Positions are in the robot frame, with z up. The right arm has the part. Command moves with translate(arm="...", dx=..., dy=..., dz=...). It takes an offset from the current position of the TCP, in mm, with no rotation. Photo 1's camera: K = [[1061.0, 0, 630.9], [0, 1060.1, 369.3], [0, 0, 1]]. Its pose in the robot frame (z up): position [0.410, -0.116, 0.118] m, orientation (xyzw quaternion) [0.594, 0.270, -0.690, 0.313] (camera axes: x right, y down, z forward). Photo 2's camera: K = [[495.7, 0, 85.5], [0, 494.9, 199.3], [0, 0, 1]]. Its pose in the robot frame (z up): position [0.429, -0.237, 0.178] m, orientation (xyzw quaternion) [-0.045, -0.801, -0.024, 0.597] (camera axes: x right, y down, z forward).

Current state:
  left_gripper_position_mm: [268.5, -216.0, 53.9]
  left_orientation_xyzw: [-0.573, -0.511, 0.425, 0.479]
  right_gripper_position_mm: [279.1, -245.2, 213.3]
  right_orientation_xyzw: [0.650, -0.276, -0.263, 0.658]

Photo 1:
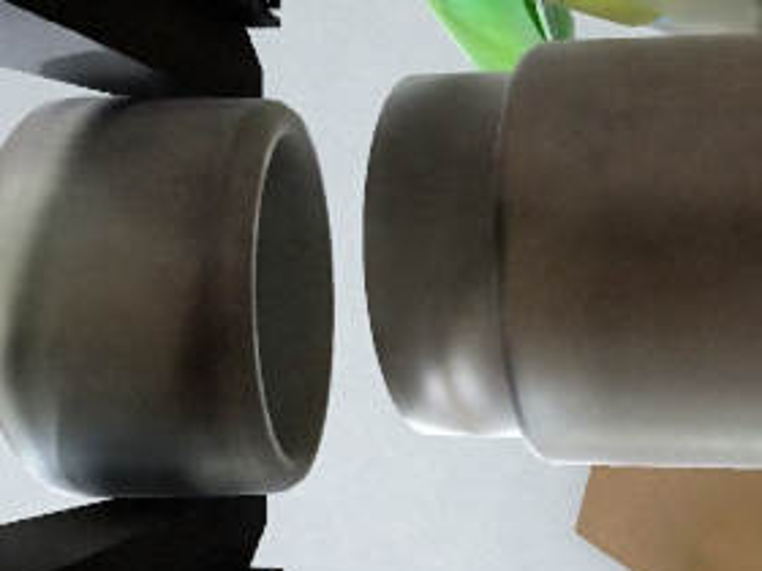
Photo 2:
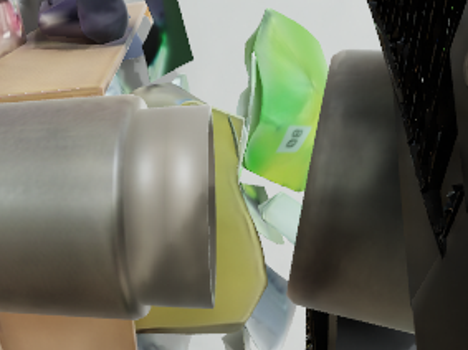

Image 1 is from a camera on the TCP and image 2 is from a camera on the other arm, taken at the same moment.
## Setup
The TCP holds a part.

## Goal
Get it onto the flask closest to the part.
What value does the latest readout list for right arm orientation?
[0.650, -0.276, -0.263, 0.658]
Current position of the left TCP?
[268.5, -216.0, 53.9]
